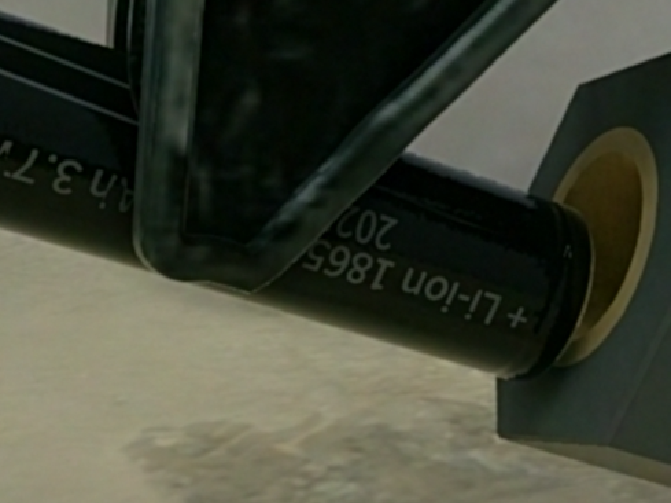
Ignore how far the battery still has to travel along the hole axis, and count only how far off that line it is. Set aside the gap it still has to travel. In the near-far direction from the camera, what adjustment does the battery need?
Move it nearer the camera.

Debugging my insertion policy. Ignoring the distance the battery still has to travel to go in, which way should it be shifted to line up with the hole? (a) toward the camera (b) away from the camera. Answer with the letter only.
a

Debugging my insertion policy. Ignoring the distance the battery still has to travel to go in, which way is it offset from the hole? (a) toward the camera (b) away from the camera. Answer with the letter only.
b

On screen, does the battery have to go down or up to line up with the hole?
Up
